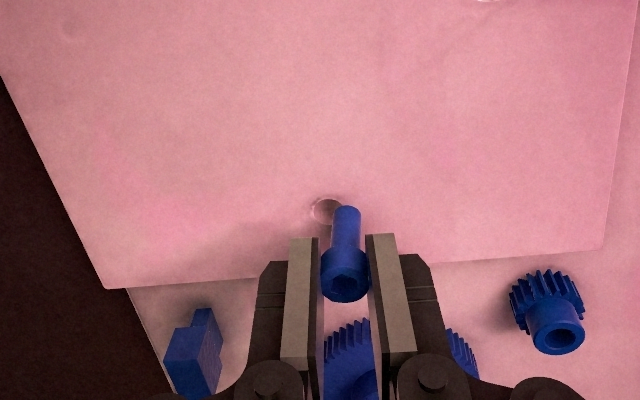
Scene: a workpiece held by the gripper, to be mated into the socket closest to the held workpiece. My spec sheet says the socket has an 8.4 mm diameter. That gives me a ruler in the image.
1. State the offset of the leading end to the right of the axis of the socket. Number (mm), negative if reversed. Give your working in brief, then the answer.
Leading end at [347, 215], socket at [328, 212]
Gap along the axis ≈ 1.4 mm
Pushed straight in, it lands at [347, 212]
Its miss has a component of 18.3 px to the right
Scale that way ≈ 3.62 px/mm
Offset = 18.3 / 3.62 = 5.1 mm
So: +5.1

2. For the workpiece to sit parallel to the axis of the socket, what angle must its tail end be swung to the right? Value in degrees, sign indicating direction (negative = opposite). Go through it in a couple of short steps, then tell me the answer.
Leading end at [347, 215]
20 mm back along its center line: [344, 266]
If it were straight, that would be at [345, 262]
The difference has a component of 0.5 px to the left
At about 4.1 px/mm, that's 0.5 / 4.1 = 0.1 mm
Its tail end leans asin(0.1 / 20) = 0° that way
So: 0

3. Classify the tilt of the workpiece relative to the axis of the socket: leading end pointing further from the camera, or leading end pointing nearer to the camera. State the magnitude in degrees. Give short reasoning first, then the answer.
If it were straight, the workpiece would be seen about 35° from end-on
It's seen about 38° from end-on
Its tail end leans 38 - 35 = 3° further from the camera, so its leading end points nearer to the camera
So: 3° nearer

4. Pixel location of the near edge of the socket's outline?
[329, 199]

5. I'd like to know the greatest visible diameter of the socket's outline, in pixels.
30

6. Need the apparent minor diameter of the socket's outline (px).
25

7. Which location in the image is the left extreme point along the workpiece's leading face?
[332, 214]

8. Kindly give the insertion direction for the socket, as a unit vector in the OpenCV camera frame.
[0.06, -0.55, 0.83]
